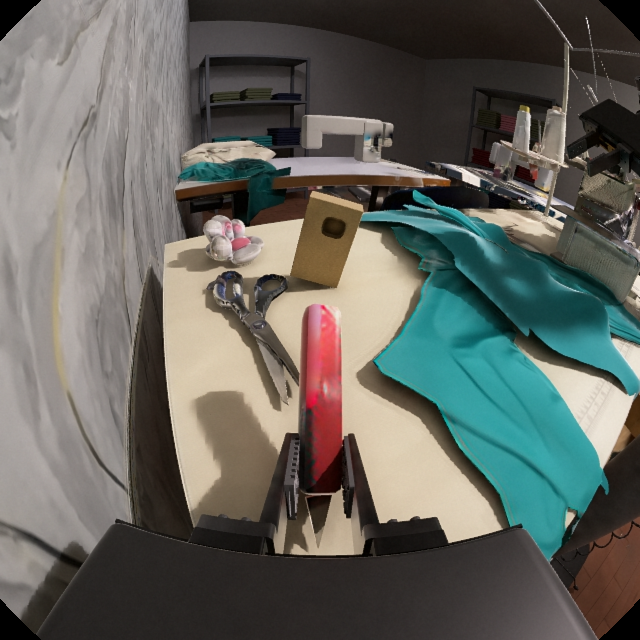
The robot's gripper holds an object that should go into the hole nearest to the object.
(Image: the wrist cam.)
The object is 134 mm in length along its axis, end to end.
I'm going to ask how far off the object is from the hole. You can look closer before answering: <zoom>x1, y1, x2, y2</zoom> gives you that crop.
<zoom>180, 200, 460, 480</zoom>
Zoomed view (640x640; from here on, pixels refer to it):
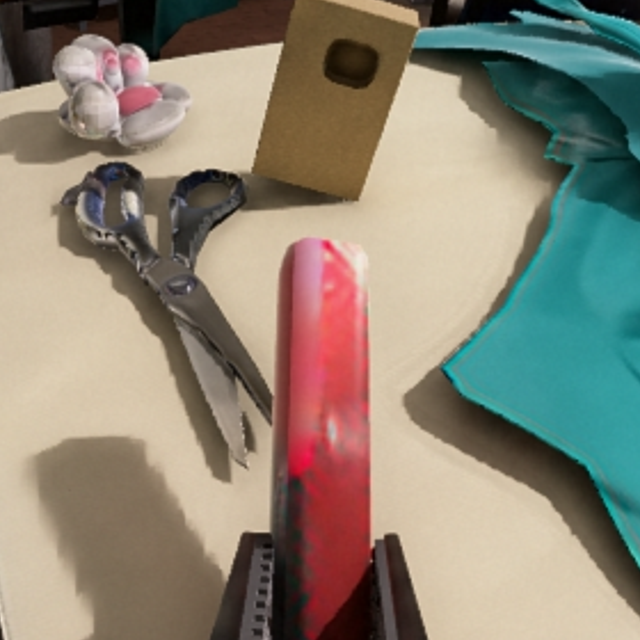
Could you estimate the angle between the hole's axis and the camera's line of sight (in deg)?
19.5°
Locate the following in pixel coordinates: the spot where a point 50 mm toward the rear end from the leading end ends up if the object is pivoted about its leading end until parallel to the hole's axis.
(303, 392)
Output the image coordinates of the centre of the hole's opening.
(350, 64)
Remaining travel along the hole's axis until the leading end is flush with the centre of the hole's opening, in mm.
Can't tell exactly at this size: about 123 to 153 mm. A closer look would help.
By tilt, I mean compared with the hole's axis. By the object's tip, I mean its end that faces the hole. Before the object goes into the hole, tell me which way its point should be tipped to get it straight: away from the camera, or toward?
Away
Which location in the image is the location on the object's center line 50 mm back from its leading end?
(321, 441)
